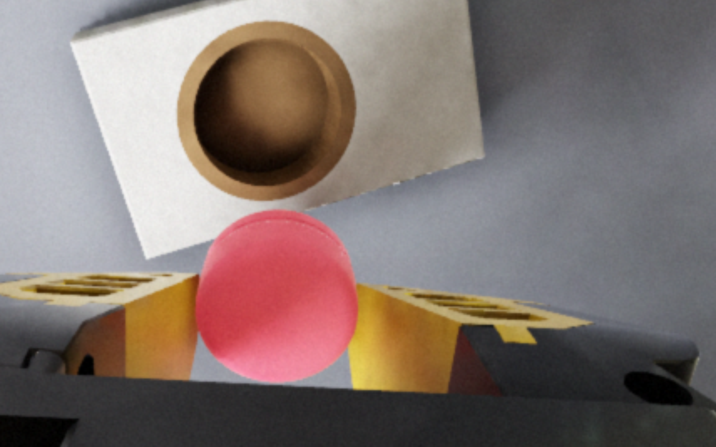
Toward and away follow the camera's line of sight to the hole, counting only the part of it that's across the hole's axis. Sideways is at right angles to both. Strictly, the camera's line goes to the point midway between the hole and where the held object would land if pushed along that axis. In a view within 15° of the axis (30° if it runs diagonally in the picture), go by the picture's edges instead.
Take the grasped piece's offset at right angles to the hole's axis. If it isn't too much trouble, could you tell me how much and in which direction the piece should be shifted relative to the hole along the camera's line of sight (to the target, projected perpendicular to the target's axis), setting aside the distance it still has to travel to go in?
26.3 mm toward the camera
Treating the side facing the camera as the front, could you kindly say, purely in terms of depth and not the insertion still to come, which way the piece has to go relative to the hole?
Toward the front
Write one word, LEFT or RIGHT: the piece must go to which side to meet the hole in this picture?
RIGHT
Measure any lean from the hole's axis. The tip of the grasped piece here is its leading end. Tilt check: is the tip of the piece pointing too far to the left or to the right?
right
